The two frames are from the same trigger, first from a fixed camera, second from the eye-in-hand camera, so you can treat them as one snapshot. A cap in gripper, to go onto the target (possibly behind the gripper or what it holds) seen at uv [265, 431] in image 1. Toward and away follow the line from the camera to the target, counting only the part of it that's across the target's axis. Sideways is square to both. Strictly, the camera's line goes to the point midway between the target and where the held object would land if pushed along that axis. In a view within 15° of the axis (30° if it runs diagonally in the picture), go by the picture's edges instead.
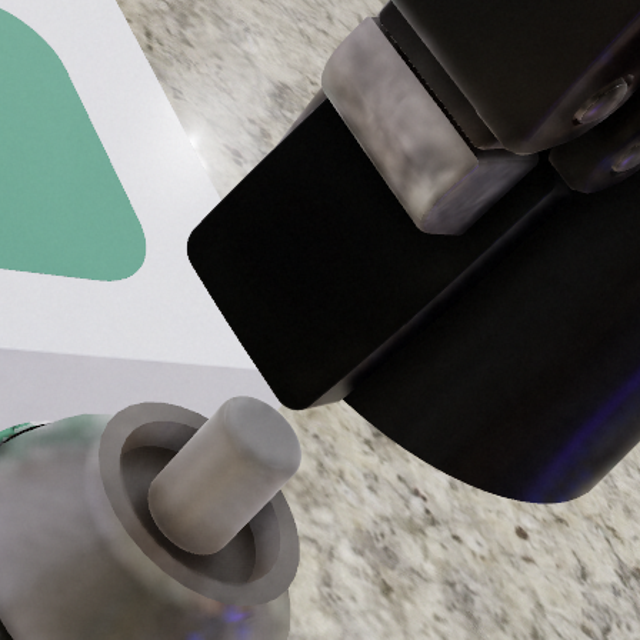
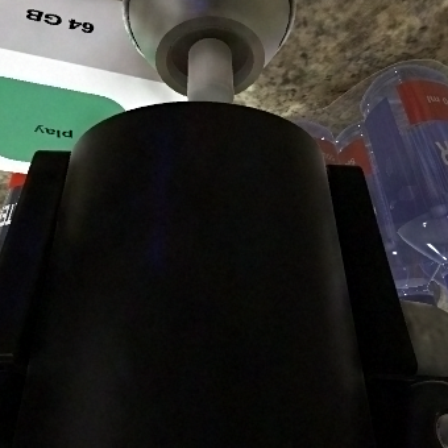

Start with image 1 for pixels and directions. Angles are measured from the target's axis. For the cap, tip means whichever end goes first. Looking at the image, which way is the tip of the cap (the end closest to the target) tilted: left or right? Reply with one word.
right
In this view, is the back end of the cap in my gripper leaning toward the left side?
Yes
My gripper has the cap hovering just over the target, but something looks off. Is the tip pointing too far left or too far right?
Too far right.
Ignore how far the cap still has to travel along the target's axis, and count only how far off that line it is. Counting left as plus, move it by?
4.6 mm
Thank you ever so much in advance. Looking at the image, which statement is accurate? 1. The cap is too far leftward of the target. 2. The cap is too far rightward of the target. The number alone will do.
2
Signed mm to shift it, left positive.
4.6 mm
